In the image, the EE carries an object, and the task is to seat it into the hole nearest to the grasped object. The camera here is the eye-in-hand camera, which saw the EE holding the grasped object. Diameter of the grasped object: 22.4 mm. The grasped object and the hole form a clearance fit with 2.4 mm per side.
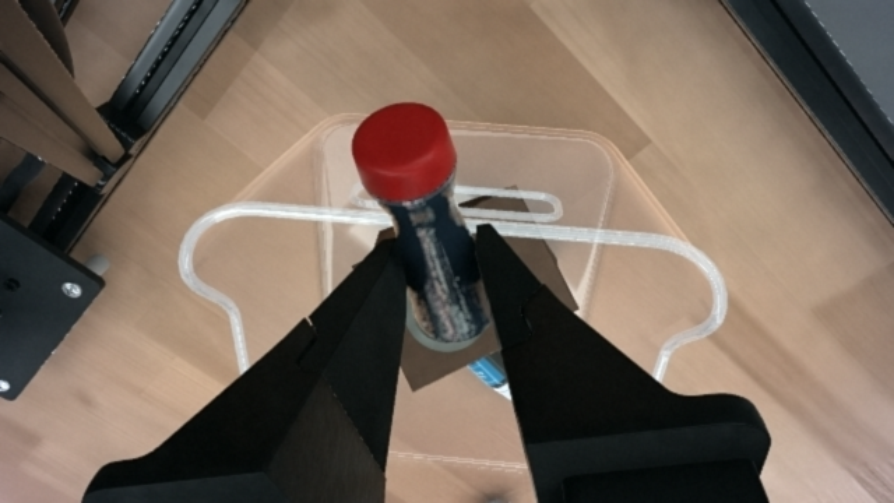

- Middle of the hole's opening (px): (446, 307)
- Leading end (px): (456, 304)
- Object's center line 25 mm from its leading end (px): (438, 251)
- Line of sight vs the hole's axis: 2°
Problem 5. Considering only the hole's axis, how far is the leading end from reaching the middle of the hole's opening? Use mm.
Can't tell exactly when looking along the axis: about 57 to 81 mm. A side view would help.
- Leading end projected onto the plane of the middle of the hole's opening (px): (458, 301)
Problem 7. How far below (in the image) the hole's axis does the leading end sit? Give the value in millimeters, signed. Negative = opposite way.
-2
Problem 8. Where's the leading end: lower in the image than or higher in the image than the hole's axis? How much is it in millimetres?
2 mm higher
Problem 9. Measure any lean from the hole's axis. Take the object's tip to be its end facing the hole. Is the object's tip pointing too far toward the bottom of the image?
Yes
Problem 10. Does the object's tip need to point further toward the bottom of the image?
No
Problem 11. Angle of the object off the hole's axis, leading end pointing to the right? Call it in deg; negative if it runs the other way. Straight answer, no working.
9
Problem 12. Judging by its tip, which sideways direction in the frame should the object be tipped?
Left
